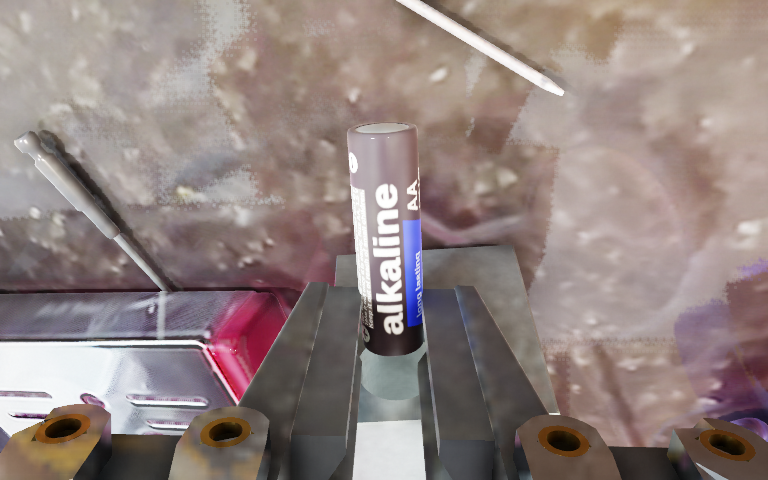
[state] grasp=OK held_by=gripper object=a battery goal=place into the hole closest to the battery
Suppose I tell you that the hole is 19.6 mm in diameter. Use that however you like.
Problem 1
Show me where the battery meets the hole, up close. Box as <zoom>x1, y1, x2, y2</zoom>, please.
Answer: <zoom>170, 90, 560, 480</zoom>
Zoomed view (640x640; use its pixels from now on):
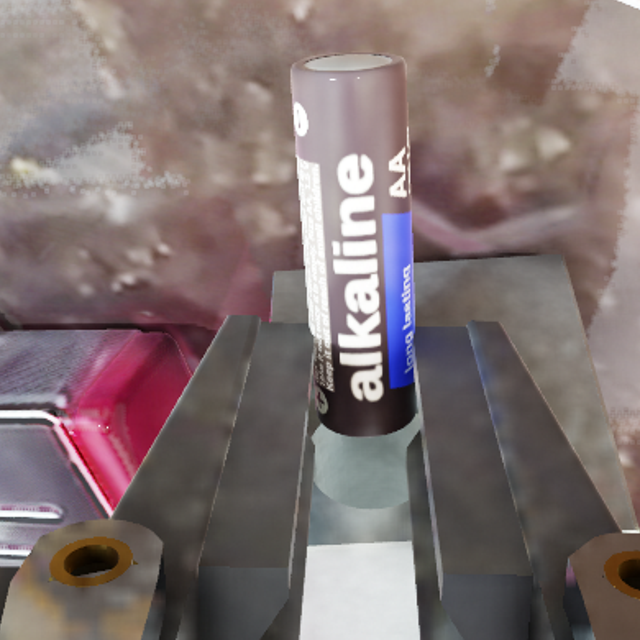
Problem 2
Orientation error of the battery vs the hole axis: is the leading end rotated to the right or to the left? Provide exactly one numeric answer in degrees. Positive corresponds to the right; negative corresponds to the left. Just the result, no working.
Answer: -2
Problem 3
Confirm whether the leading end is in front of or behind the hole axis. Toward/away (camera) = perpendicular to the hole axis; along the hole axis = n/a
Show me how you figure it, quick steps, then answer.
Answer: Leading end at (367, 420), hole at (373, 452)
Gap along the axis ≈ 9.1 mm
Pushed straight in, it lands at (371, 461)
Its miss has a component of 8.8 px toward the viewer
Scale that way ≈ 5.49 px/mm
Offset = 8.8 / 5.49 = 1.6 mm
Answer: in front
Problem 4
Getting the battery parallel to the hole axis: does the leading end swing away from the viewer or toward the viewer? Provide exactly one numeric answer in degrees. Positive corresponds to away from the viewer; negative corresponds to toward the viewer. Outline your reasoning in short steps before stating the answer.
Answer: If it were straight, the battery would be seen about 41° from end-on
It's seen about 59° from end-on
Its rear end leans 59 - 41 = 18° away from the viewer, so its leading end points toward the viewer
Answer: +18
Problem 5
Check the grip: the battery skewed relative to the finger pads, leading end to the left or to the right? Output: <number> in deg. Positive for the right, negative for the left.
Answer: +4
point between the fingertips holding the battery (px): (362, 403)
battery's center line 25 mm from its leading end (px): (358, 253)
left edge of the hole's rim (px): (306, 459)
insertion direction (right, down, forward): [0.07, 0.77, 0.63]
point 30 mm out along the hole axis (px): (359, 302)
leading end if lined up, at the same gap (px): (369, 411)
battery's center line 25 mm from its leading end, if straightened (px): (355, 287)
